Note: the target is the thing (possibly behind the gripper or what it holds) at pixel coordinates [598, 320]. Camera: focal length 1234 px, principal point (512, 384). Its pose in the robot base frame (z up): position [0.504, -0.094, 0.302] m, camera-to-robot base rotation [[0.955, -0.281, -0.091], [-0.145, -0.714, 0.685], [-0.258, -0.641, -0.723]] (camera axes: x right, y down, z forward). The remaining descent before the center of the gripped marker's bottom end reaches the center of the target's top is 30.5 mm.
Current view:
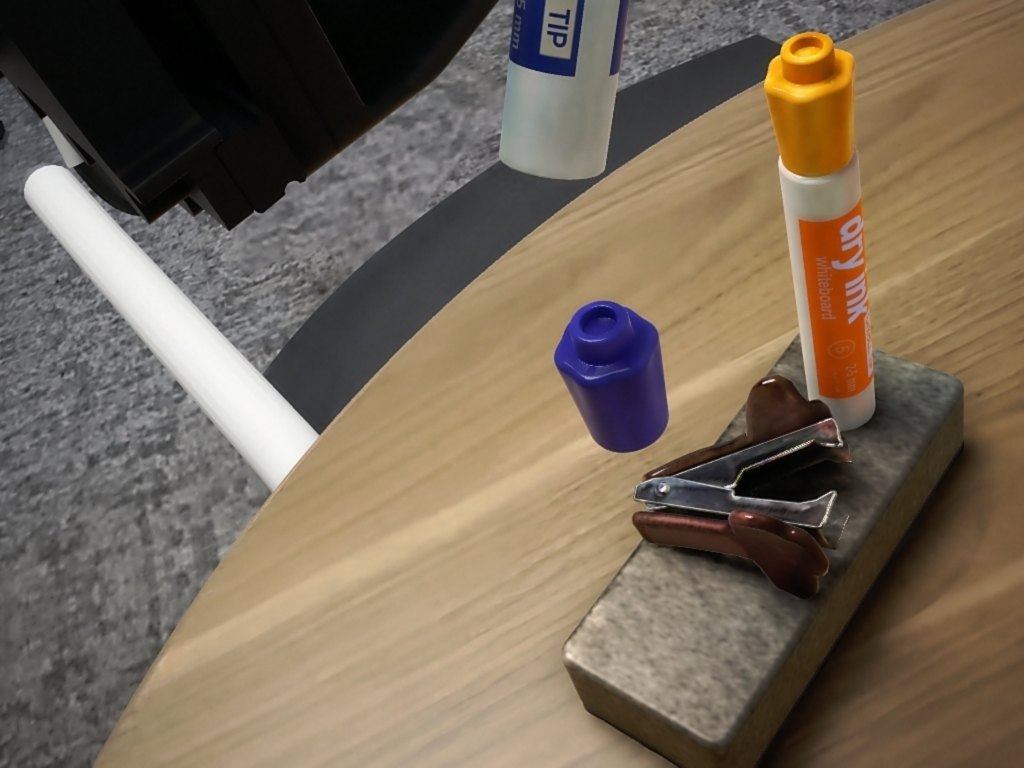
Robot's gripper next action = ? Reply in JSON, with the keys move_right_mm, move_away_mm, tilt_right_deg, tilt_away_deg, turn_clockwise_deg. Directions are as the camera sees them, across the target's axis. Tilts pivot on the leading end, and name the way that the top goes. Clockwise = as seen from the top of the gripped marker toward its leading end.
{"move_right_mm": -0.3, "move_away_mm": -7.7, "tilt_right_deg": -23, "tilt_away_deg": -19, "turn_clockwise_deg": 0}

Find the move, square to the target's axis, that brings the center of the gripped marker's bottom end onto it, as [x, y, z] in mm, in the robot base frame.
[-0.2, -7.7, 0.0]

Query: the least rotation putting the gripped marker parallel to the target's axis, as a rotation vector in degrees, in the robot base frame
[18, -24, 0]

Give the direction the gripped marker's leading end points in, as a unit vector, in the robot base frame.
[-0.39, -0.30, -0.87]

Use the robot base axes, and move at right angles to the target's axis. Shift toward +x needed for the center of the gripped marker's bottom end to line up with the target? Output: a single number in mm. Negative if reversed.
-0.2

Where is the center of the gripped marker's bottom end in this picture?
(551, 162)

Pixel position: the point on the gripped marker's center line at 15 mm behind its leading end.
(563, 71)

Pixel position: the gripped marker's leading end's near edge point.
(564, 180)

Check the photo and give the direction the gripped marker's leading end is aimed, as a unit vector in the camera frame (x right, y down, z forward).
[-0.11, 0.88, 0.46]

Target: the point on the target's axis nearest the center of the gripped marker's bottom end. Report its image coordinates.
(558, 191)

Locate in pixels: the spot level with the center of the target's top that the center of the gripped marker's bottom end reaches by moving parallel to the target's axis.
(591, 291)

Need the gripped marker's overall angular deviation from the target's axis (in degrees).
30
